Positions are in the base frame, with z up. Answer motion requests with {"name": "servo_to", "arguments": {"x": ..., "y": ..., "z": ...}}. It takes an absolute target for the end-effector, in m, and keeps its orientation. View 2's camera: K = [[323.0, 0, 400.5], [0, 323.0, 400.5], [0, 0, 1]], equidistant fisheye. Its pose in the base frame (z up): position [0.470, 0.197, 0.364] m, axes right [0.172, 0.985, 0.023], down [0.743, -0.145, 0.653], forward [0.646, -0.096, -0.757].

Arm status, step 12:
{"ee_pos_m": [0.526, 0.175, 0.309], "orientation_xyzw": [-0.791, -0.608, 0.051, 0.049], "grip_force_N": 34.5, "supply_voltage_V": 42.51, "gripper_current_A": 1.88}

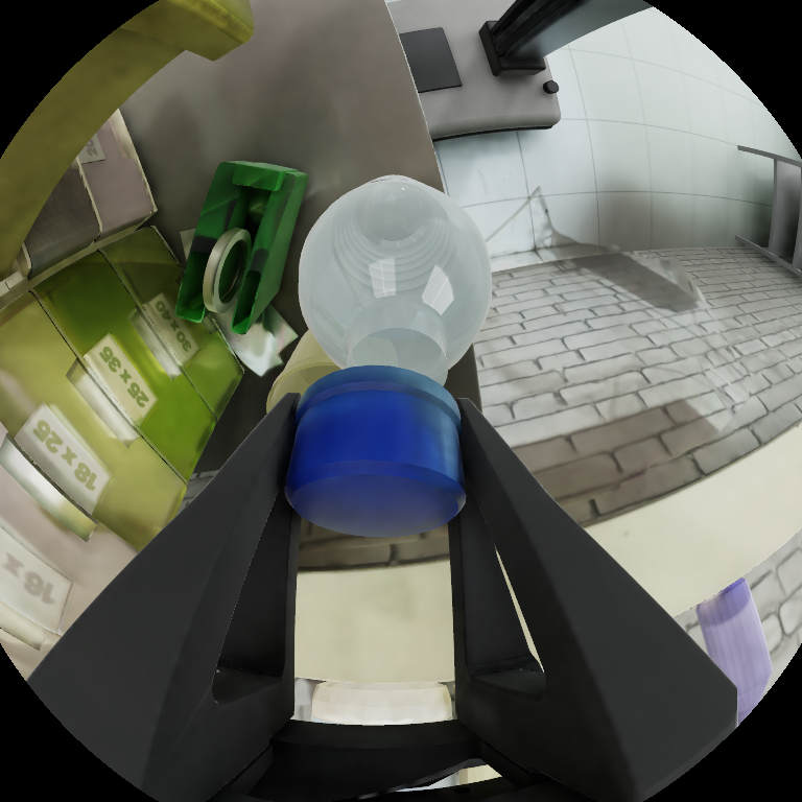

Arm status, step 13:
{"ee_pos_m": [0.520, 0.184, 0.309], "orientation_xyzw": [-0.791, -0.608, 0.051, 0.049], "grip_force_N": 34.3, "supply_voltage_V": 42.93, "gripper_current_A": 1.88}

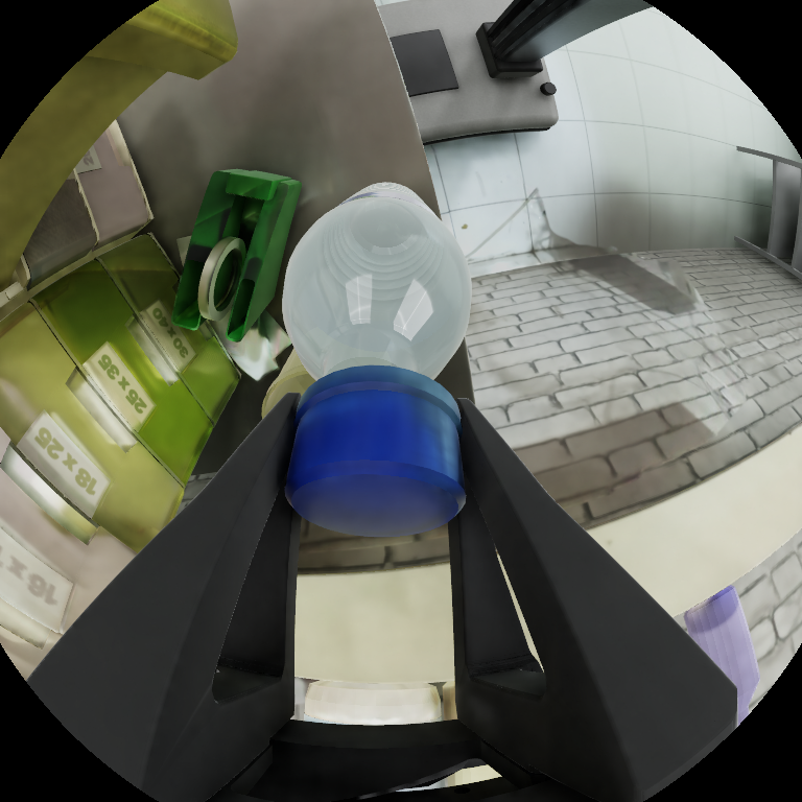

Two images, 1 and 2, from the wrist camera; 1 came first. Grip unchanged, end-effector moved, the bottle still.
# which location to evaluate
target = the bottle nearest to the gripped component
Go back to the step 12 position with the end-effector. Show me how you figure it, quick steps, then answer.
Now at [0.520, 0.184, 0.309]
Move by [0.006, -0.009, 0.000]
x: 0.520 + 0.006 = 0.526
y: 0.184 - 0.009 = 0.175
z: 0.309 + 0.000 = 0.309
Answer: {"name": "servo_to", "arguments": {"x": 0.526, "y": 0.175, "z": 0.309}}
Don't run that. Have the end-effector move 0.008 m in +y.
{"name": "servo_to", "arguments": {"x": 0.520, "y": 0.192, "z": 0.309}}
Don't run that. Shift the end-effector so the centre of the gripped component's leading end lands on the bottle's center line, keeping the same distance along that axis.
{"name": "servo_to", "arguments": {"x": 0.526, "y": 0.179, "z": 0.309}}
